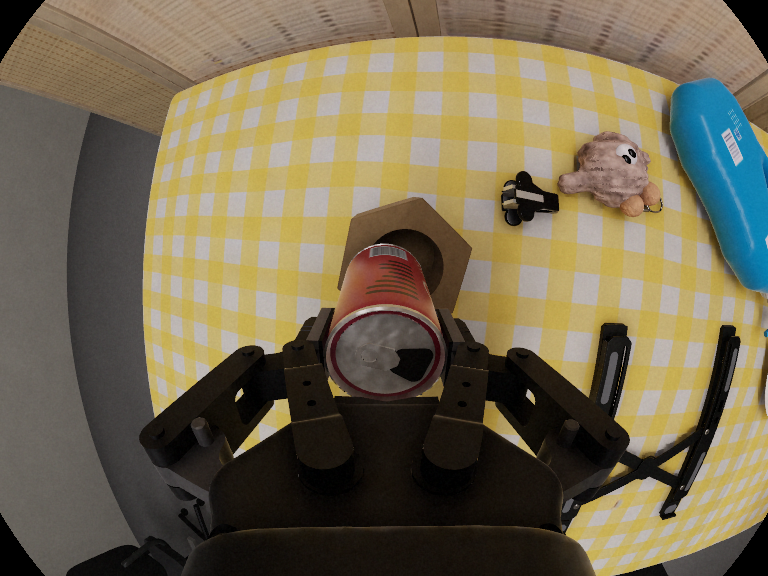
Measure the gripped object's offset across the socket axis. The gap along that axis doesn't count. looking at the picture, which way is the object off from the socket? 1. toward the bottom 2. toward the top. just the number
1
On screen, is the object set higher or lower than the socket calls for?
lower
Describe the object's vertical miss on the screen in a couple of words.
Too far down
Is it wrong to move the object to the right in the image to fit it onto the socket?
No
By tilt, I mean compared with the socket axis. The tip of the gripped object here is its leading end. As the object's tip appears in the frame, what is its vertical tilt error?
Tip tilted up
